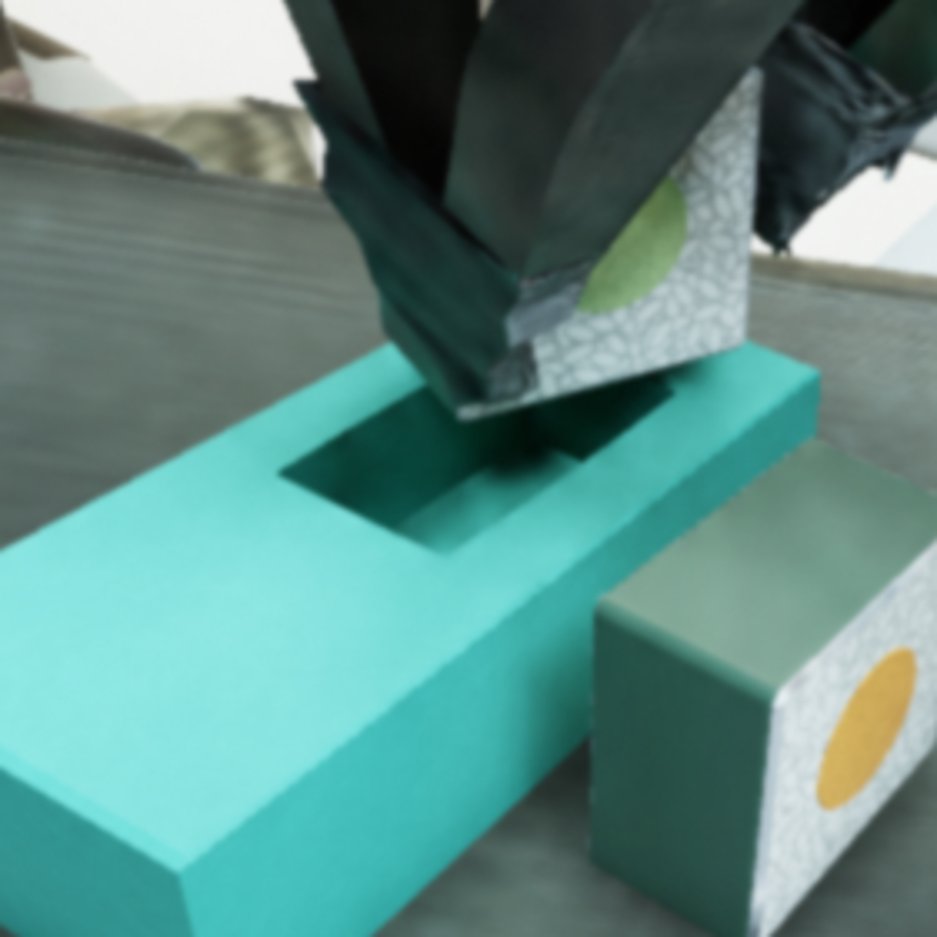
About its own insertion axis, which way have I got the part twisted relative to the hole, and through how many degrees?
Clockwise, through 23.3 degrees.
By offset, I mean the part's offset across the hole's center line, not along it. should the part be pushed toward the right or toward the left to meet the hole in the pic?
toward the left
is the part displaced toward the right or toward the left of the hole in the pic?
toward the right
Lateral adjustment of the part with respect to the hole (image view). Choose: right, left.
Left
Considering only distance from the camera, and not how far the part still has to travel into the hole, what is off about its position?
It is too far from the camera
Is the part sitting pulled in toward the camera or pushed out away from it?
Pushed out away from the camera, 10.8 mm.
